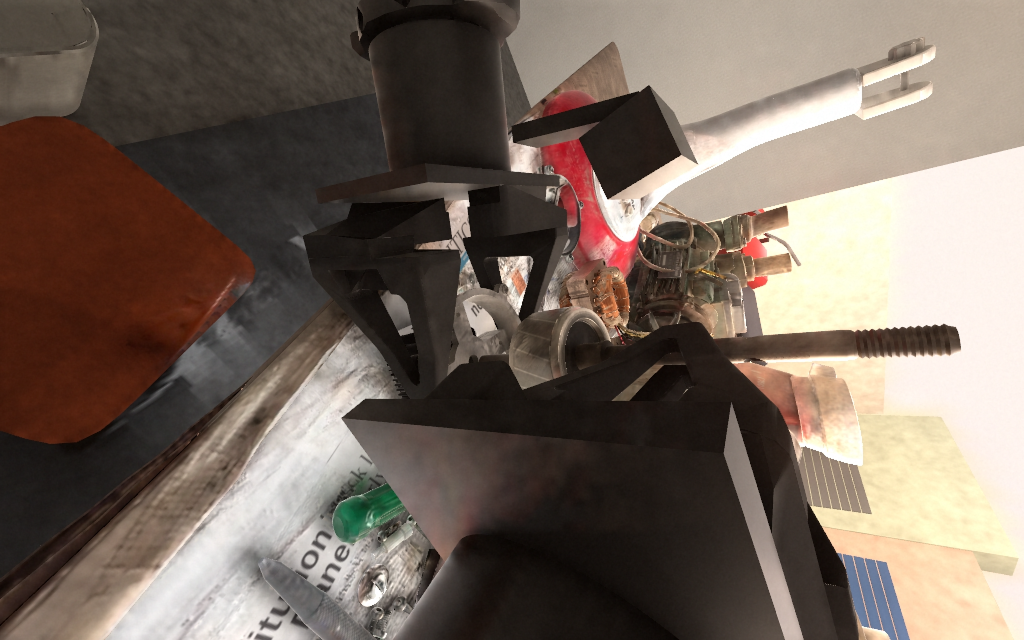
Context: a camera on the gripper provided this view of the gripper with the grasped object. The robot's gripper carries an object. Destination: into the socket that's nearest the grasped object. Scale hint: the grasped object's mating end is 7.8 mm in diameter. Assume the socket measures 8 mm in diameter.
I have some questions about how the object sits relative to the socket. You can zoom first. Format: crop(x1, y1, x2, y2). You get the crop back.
crop(450, 320, 550, 420)
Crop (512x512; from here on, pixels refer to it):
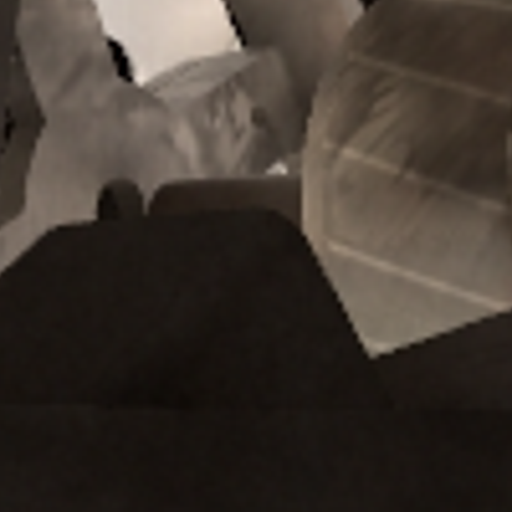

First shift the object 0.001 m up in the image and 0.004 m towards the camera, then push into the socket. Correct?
No. Tilt the object's back end 8.8 deg away from the camera, pivoting on its leading end. Then make that move, and push it straight in.

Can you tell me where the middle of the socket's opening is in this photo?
x=121, y=215

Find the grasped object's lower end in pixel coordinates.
x=175, y=216

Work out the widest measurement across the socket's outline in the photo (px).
76 px

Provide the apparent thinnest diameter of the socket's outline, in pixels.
50 px

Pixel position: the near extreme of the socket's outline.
x=96, y=216

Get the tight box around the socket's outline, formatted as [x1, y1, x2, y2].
[96, 177, 146, 252]

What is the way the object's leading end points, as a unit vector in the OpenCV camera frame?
[-0.71, 0.11, 0.69]

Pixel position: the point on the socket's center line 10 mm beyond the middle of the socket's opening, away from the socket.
x=192, y=210

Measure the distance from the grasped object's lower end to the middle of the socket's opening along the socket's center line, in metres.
0.004 m

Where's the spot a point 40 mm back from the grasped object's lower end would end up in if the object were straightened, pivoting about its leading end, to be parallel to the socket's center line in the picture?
x=492, y=196

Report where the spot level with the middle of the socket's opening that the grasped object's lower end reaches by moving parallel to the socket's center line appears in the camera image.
x=144, y=218
